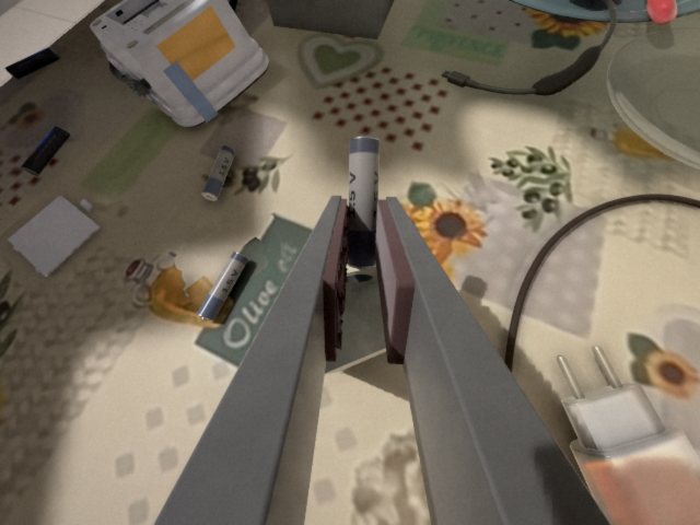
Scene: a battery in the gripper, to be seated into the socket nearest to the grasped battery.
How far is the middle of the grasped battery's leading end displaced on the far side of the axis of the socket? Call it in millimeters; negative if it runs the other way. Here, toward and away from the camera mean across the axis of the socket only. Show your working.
Leading end at (361, 269), socket at (357, 278)
Gap along the axis ≈ 3.4 mm
Pushed straight in, it lands at (362, 278)
Its miss has a component of 0.1 px nearer to the camera
Scale that way ≈ 0.7 px/mm
Offset = 0.1 / 0.7 = 0.1 mm
So: -0.1
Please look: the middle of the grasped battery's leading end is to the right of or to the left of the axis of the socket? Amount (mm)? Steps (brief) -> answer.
Leading end at (361, 269), socket at (357, 278)
Gap along the axis ≈ 3.4 mm
Pushed straight in, it lands at (362, 278)
Its miss has a component of 5.5 px to the right
Scale that way ≈ 2.73 px/mm
Offset = 5.5 / 2.73 = 2.0 mm
So: right, 2.0 mm
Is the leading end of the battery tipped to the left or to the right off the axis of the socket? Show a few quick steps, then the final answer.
Leading end at (361, 269)
30 mm back along its center line: (363, 183)
If it were straight, that would be at (355, 183)
The difference has a component of 8.3 px to the right
At about 2.93 px/mm, that's 8.3 / 2.93 = 2.8 mm
Its back end leans asin(2.8 / 30) = 5° that way, so its leading end points to the left
So: left
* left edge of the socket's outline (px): (341, 279)
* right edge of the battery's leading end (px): (376, 269)
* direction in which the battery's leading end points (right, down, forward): [-0.01, 0.98, 0.19]
